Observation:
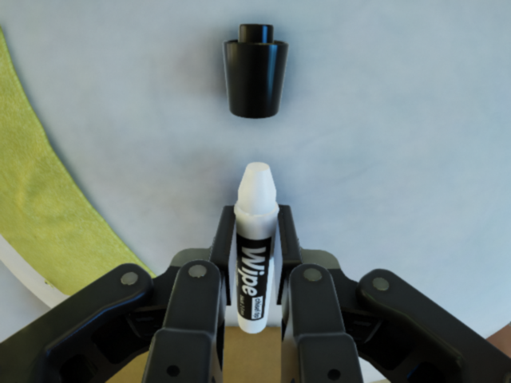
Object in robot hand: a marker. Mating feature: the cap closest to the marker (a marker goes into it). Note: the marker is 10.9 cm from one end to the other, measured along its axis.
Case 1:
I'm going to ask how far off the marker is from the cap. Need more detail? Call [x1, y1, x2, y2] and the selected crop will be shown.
[170, 40, 370, 240]
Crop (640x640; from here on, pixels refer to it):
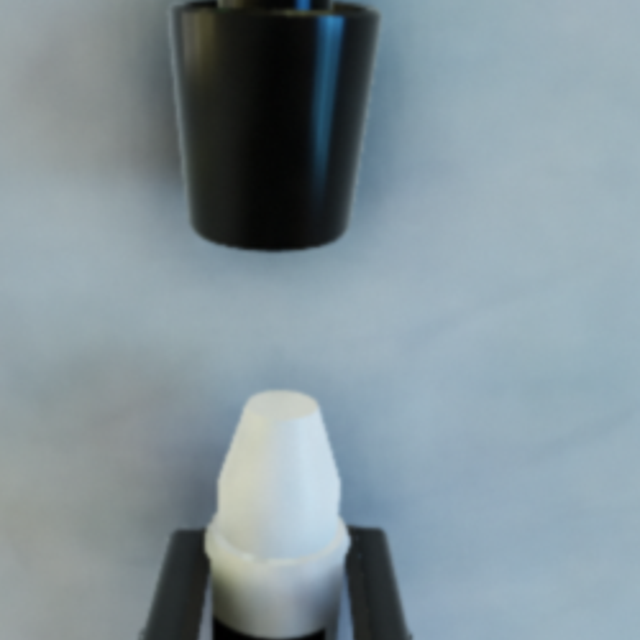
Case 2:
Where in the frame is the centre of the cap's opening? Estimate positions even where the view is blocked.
(269, 222)
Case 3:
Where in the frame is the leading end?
(282, 404)
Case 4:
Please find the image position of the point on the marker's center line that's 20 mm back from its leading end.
(276, 550)
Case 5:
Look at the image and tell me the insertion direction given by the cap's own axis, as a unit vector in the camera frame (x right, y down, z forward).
[0.03, -0.77, -0.64]
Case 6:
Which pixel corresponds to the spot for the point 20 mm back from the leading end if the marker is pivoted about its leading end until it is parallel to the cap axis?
(276, 534)
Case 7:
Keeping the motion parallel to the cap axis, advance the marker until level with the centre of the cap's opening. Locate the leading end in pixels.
(289, 233)
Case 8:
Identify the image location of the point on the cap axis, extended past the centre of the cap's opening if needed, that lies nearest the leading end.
(264, 389)
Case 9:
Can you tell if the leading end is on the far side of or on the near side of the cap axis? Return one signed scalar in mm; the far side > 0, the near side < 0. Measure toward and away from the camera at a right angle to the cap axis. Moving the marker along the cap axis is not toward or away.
-3
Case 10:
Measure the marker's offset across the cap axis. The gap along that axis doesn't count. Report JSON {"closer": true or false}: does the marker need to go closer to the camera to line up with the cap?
{"closer": false}
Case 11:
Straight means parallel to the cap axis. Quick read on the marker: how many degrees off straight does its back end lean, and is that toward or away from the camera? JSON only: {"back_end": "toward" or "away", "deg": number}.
{"back_end": "toward", "deg": 10}
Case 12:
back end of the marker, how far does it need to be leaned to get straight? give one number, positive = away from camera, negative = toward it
+10°
